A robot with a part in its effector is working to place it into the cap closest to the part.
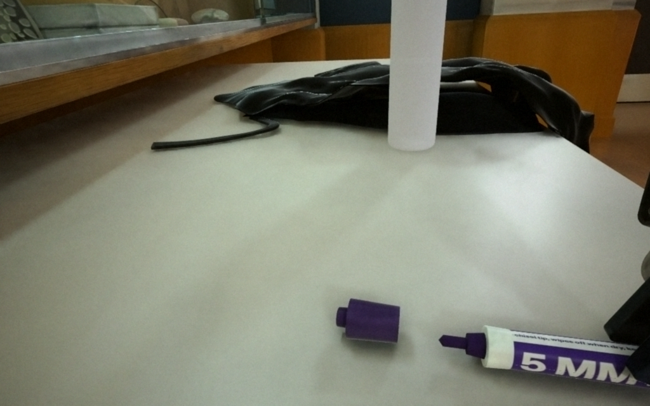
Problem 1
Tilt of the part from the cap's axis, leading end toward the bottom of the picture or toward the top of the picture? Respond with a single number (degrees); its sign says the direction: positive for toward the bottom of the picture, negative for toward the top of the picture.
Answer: 0

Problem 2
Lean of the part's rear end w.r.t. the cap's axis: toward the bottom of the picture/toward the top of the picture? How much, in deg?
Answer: 0°

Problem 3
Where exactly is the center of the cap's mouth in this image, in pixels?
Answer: (399, 324)

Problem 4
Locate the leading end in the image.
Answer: (438, 339)

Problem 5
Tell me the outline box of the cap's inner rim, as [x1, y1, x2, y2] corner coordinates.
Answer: [398, 312, 400, 337]

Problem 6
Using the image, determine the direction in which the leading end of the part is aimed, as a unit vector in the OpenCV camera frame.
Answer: [-0.98, -0.07, 0.19]

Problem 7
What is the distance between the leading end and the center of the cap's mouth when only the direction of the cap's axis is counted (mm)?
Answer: 17.3

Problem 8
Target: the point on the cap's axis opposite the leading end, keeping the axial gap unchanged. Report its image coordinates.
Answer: (437, 329)

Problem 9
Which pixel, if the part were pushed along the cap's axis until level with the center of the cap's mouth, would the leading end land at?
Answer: (398, 334)

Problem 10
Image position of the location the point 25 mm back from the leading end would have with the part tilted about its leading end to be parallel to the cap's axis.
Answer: (498, 348)
